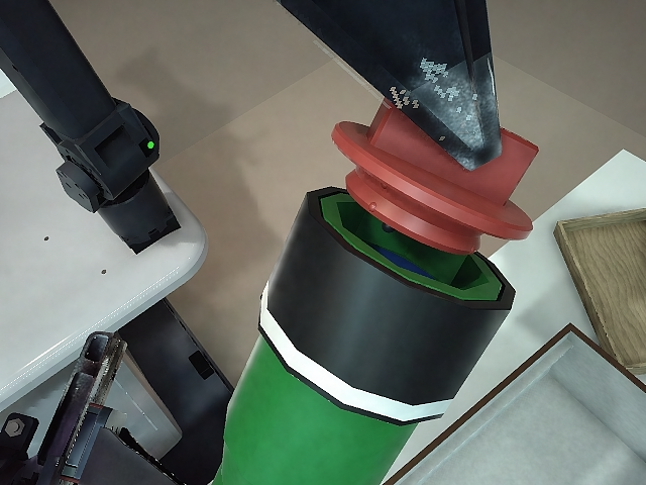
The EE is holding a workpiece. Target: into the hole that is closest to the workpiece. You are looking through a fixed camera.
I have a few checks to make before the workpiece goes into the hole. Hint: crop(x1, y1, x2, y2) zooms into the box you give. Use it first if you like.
crop(250, 40, 580, 370)
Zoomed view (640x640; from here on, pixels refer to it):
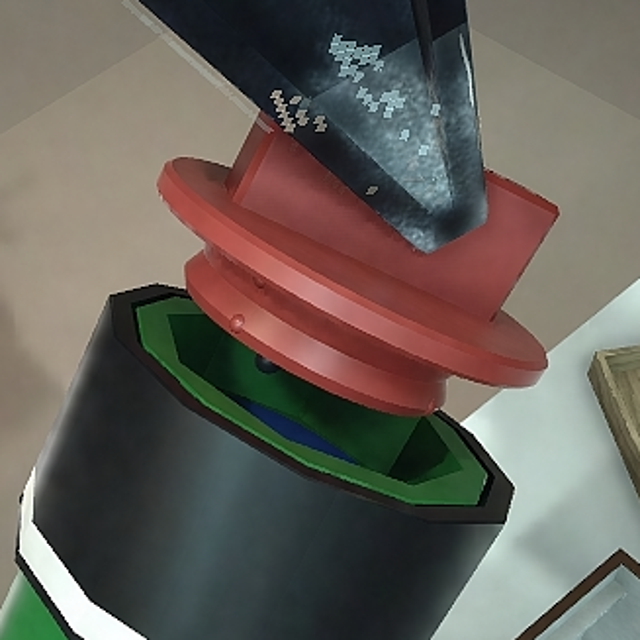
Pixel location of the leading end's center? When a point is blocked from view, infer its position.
(308, 339)
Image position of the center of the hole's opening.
(313, 390)
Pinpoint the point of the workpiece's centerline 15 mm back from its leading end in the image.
(361, 245)
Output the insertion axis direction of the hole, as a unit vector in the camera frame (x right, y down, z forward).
[-0.39, 0.85, 0.36]
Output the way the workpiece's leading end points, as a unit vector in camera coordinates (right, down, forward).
[-0.42, 0.84, 0.35]
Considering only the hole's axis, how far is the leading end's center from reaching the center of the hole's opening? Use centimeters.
0.5 cm
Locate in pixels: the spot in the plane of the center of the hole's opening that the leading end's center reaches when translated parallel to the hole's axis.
(293, 368)
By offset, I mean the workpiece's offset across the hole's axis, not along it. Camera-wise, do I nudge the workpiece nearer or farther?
nearer
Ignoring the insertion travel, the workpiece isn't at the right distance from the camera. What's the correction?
Bring it closer to the camera.
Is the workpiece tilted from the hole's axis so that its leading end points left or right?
left
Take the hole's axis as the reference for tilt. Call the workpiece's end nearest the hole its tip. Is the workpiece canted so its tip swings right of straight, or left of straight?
Left
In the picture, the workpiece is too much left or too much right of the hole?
Too much left
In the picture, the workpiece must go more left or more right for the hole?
More right
